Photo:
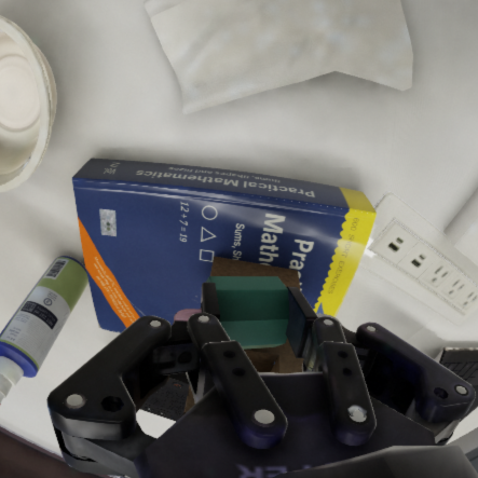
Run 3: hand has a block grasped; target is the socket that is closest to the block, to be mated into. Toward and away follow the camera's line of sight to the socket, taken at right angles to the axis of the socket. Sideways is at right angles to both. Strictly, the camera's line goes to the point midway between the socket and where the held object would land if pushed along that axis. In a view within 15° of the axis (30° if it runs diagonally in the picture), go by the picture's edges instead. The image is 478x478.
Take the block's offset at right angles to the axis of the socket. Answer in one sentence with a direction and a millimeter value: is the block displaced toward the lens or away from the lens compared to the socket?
It is displaced 15.2 mm away from the lens.

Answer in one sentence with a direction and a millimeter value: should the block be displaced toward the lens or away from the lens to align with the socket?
It should be displaced 15.2 mm toward the lens.

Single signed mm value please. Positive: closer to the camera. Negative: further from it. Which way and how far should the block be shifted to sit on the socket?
15.2

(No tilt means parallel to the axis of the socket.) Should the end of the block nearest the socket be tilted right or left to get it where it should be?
left

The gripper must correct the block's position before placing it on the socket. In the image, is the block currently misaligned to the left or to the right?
To the left

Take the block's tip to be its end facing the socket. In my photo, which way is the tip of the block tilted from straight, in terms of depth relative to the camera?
Toward the camera

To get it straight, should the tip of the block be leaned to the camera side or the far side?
Lean it 15° to the far side.

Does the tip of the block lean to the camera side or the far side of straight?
It leans to the camera side, by 15°.

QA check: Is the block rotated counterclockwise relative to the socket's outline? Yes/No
Yes

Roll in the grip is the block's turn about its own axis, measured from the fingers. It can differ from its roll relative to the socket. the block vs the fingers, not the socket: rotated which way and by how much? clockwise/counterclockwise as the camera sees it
counterclockwise, 8°

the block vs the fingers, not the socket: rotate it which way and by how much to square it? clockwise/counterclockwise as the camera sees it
clockwise, 8°

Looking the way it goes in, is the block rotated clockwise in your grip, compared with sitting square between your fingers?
No
